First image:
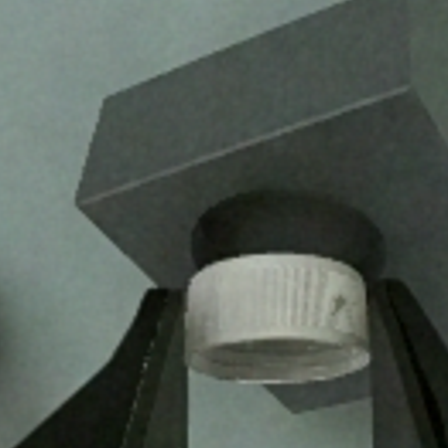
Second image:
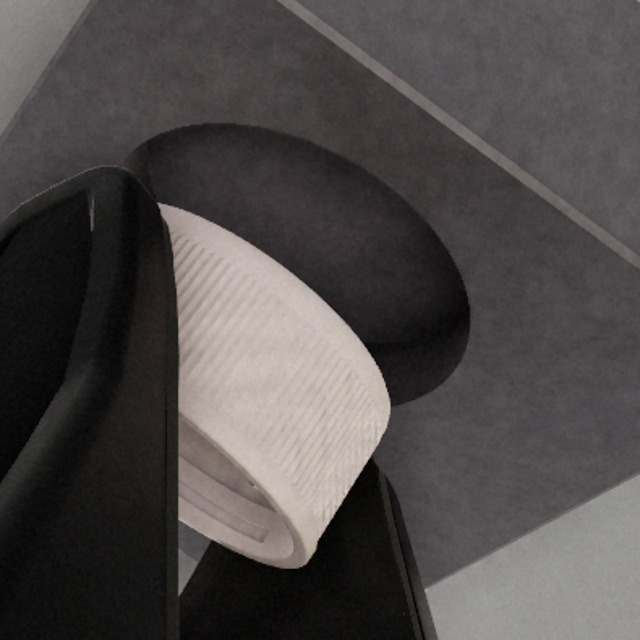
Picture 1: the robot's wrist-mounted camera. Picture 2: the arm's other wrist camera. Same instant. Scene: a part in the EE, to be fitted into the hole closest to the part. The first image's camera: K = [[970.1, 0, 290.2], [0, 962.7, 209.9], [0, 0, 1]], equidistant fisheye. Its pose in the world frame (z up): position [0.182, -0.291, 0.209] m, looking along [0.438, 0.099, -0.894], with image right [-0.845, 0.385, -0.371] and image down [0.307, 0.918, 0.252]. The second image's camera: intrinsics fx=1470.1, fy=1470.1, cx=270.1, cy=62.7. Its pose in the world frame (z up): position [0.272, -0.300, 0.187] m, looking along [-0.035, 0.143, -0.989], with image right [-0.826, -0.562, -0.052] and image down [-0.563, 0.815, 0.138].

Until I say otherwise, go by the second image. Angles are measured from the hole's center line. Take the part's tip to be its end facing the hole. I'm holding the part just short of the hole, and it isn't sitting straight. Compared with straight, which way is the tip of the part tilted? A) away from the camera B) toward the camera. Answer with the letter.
B

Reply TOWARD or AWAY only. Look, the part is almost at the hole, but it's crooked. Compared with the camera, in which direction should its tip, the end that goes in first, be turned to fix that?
AWAY

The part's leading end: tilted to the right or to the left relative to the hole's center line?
right

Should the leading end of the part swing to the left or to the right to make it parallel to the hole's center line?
left

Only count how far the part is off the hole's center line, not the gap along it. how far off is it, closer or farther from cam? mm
closer, 1.2 mm

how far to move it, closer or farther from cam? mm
farther, 1.2 mm
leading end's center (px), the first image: [276, 281]
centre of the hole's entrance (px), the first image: [288, 255]
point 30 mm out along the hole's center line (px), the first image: [274, 407]
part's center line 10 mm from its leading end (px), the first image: [277, 338]
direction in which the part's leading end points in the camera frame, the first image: [-0.02, -0.92, 0.40]
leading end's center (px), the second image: [247, 312]
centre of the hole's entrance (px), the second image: [281, 275]
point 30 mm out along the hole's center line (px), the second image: [126, 567]
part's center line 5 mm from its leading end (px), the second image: [212, 359]
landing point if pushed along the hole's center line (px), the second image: [274, 262]
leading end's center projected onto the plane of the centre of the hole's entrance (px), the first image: [278, 253]

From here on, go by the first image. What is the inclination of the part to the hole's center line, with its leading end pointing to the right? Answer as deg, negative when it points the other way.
-6

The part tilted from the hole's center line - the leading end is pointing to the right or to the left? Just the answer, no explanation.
left
